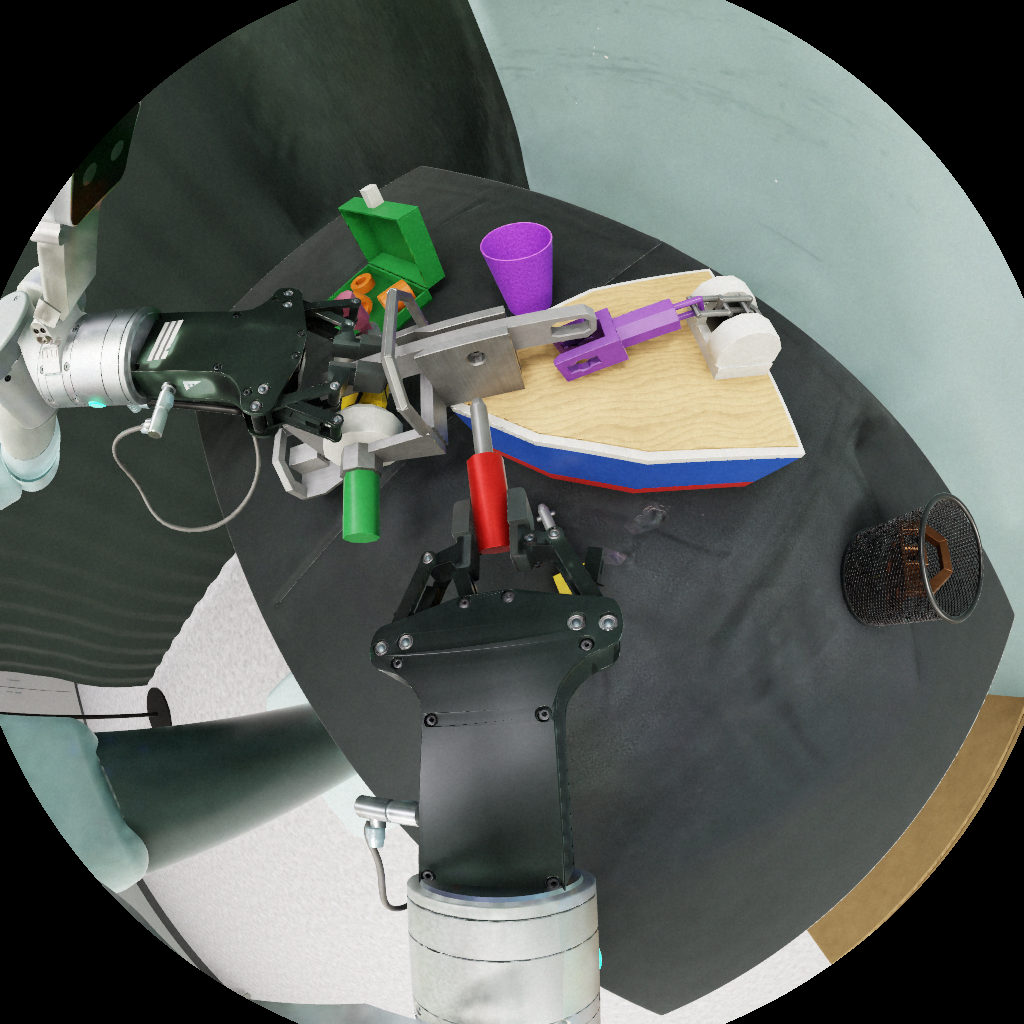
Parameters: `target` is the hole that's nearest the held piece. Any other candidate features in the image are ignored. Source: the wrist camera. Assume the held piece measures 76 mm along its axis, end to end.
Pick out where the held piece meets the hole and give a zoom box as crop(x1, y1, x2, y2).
crop(390, 320, 530, 460)
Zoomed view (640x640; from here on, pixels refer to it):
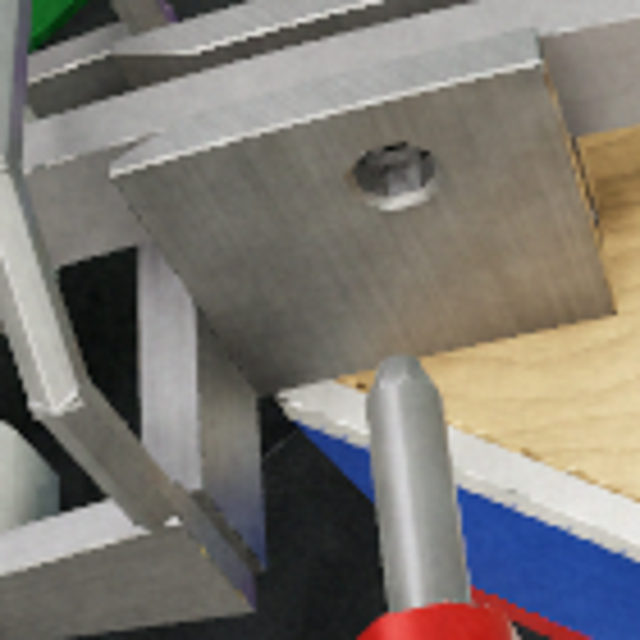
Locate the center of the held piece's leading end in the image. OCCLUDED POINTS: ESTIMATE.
[399, 363]
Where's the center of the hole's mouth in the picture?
[395, 176]
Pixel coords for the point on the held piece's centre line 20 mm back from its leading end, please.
[419, 522]
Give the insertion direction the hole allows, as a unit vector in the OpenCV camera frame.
[-0.12, -0.95, 0.29]
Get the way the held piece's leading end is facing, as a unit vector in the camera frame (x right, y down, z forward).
[-0.14, -0.95, 0.27]
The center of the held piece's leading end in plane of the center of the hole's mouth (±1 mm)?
no
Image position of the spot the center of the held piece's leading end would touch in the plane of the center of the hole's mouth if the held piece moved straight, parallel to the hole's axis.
[382, 190]
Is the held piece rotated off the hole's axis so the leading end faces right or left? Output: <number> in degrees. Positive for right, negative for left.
-1.2
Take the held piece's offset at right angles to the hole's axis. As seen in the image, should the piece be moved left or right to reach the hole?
Right
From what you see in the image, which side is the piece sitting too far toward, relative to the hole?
The left
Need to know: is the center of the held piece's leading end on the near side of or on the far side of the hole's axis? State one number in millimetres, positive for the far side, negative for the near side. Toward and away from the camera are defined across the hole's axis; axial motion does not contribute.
2.3
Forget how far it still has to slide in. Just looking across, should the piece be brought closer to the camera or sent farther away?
closer
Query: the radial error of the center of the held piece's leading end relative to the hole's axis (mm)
2.8 mm
